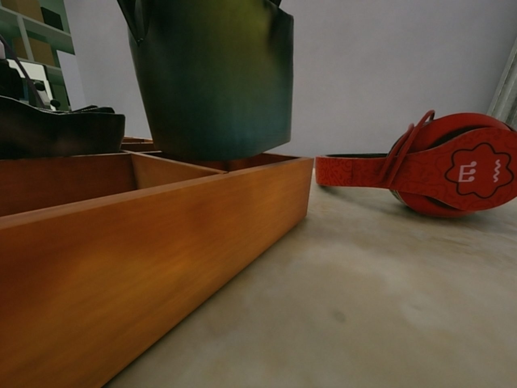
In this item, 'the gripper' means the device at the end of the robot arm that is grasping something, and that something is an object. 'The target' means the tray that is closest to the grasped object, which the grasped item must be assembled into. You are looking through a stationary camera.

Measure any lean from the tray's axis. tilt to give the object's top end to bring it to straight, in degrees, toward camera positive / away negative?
-8°

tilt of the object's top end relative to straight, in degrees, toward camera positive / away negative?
+8°

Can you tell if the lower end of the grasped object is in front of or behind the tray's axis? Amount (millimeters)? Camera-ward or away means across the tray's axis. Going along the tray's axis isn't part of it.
Can't tell exactly from this view: somewhere between 4.0 mm in front and 20.0 mm behind. A closer look or another angle would help.

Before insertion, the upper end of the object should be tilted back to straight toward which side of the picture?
Right

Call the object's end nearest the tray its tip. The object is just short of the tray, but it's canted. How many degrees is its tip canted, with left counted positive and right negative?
-5°
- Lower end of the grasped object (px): (225, 142)
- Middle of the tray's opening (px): (225, 155)
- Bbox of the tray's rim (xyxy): [136, 148, 302, 172]
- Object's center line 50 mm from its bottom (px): (217, 54)
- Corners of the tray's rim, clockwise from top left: (136, 153), (225, 148), (302, 157), (225, 172)
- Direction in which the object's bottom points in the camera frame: [0.02, 0.89, 0.45]
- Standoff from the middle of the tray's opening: 9.0 mm
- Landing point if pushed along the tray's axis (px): (225, 155)
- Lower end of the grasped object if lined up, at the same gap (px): (225, 142)
